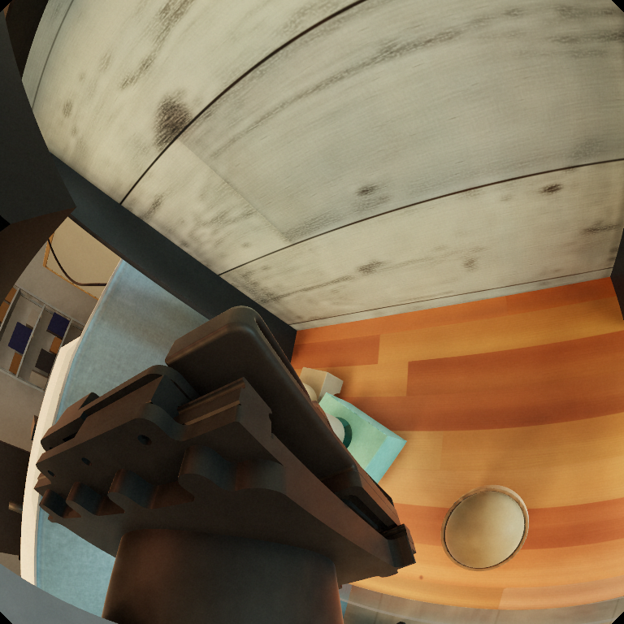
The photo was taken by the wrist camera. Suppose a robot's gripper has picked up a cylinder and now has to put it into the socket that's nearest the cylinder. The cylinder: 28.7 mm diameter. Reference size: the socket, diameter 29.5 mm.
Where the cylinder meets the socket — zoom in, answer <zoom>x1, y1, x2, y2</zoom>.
<zoom>270, 390, 370, 490</zoom>
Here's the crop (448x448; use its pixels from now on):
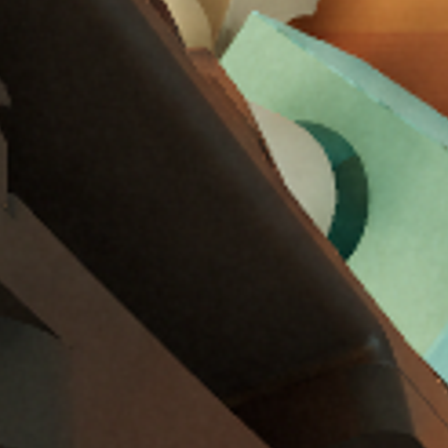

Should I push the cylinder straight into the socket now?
Not yet. Swing the cylinder's back end 15 degrees farther from the camera, pivoting on its leading end. Shift the cylinder 2.8 mm closer to the camera. Then guide it straight in.

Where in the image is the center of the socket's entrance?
(291, 205)

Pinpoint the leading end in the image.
(250, 197)

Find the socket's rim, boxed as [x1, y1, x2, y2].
[217, 121, 369, 291]

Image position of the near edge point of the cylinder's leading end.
(333, 218)

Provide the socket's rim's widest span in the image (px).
173 px

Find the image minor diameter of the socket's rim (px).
148 px

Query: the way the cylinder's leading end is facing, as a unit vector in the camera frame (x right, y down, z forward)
[0.35, 0.46, 0.82]

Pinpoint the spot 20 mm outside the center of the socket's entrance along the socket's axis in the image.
(223, 188)

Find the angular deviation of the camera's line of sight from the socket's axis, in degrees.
33 degrees

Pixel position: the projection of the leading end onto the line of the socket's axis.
(265, 199)

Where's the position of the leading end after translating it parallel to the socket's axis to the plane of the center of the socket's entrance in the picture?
(276, 204)
